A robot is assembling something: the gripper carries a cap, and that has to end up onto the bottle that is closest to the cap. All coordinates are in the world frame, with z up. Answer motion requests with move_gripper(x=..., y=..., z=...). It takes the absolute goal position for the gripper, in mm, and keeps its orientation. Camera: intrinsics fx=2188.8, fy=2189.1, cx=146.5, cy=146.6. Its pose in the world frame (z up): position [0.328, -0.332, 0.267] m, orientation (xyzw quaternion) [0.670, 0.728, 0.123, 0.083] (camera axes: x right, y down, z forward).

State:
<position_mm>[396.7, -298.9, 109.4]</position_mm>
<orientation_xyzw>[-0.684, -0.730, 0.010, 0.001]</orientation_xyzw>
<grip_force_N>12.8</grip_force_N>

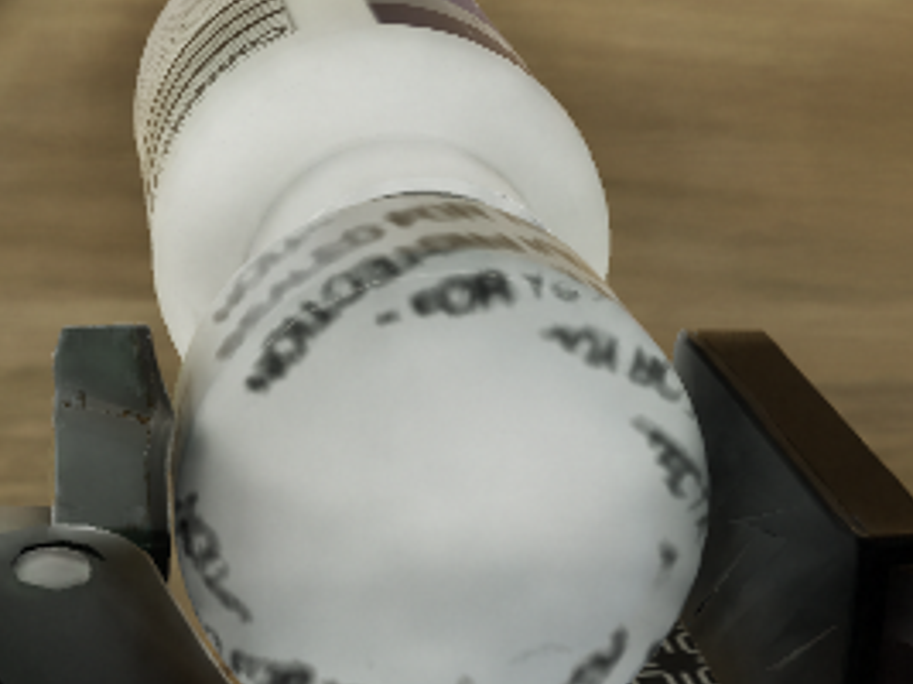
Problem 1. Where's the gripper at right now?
[396.7, -298.9, 109.4]

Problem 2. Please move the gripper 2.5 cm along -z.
move_gripper(x=396.7, y=-298.9, z=84.4)
